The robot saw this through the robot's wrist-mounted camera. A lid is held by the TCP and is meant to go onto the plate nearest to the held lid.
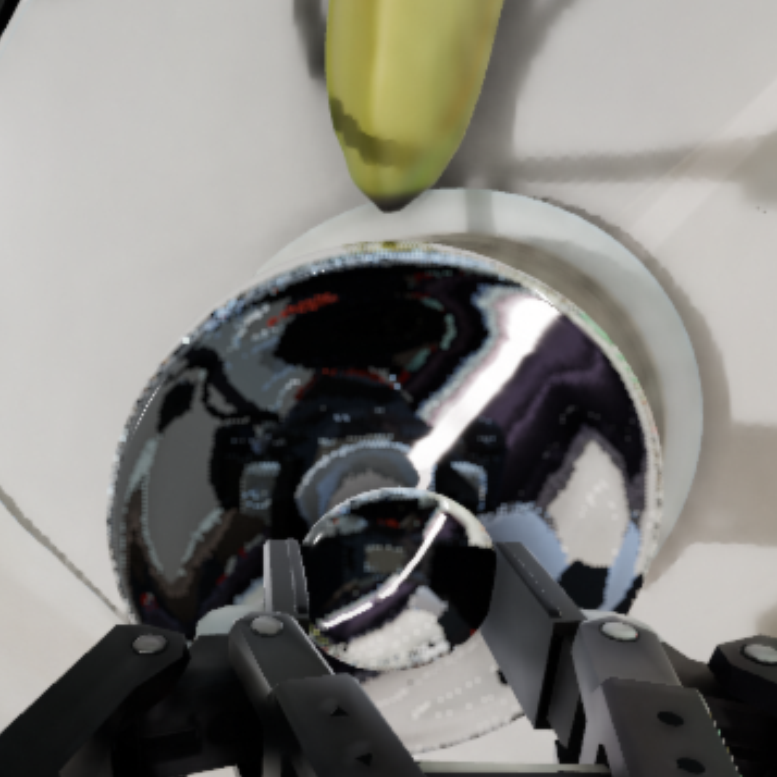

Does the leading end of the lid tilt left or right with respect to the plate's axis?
left

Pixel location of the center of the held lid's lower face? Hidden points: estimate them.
(369, 516)

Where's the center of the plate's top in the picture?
(429, 463)

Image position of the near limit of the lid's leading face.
(304, 254)

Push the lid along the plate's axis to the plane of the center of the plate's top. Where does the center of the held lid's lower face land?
(363, 462)
